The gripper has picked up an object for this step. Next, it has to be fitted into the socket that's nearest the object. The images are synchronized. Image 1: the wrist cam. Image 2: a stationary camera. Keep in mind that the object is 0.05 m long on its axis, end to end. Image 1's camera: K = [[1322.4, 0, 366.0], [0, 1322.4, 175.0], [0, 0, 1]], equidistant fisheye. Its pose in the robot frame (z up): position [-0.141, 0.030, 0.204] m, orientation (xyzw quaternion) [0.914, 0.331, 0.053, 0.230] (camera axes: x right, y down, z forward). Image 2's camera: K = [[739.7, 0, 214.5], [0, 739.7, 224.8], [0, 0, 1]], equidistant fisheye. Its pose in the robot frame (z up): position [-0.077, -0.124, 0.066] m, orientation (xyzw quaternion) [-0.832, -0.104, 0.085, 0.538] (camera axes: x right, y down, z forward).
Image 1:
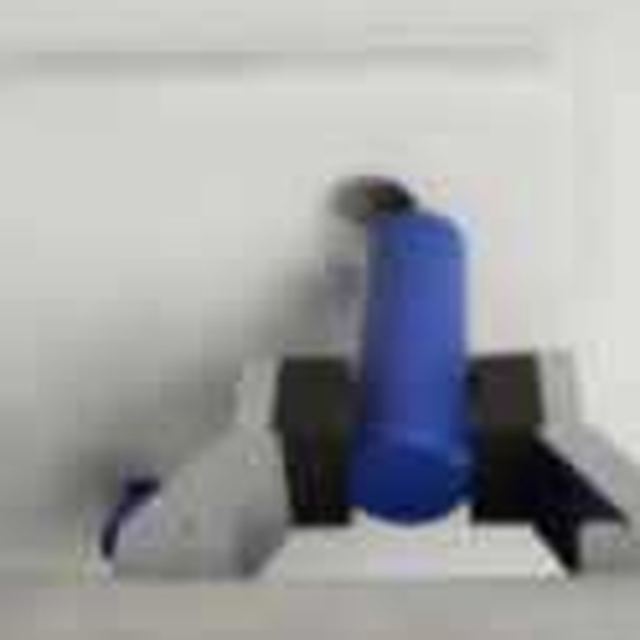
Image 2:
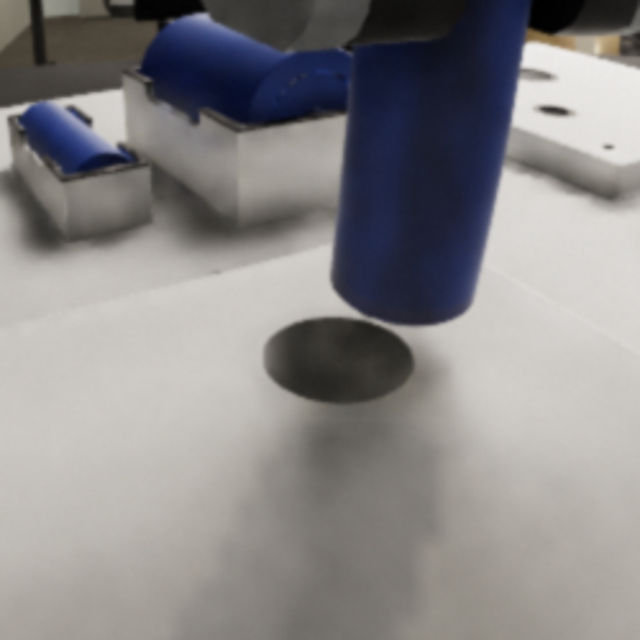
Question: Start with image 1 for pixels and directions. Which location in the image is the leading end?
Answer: (415, 251)

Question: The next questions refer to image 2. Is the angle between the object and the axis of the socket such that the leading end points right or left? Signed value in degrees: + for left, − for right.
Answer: +4

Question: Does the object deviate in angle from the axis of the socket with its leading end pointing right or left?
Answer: Left

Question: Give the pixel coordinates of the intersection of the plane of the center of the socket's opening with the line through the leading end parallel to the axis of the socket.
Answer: (396, 340)

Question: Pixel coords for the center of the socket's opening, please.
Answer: (337, 355)

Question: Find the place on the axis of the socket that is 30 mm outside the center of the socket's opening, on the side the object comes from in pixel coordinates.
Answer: (350, 87)

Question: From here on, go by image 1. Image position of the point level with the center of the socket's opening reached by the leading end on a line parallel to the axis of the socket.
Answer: (416, 228)

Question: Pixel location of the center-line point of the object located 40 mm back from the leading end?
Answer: (409, 431)

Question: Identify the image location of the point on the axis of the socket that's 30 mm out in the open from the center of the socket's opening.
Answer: (357, 328)

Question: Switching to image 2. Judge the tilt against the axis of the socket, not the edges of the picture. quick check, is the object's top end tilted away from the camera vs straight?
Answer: no

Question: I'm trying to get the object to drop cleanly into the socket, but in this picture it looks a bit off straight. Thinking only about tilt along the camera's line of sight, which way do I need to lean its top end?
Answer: Away from the camera

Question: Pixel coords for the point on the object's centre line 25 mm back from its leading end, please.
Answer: (435, 66)

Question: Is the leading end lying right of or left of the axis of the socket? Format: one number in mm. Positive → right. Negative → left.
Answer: +6

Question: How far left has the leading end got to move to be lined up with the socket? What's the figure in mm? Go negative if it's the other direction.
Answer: +6

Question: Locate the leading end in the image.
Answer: (402, 285)

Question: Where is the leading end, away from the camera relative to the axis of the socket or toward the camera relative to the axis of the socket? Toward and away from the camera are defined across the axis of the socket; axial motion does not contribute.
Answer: Away

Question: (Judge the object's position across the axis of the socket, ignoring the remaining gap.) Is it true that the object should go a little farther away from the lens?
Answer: No

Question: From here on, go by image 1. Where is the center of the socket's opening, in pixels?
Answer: (368, 223)

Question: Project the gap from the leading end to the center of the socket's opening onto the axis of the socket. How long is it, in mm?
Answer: 7 mm

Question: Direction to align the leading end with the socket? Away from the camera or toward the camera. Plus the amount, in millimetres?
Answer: 0 mm

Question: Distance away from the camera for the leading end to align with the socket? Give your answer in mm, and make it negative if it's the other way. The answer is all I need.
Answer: 0
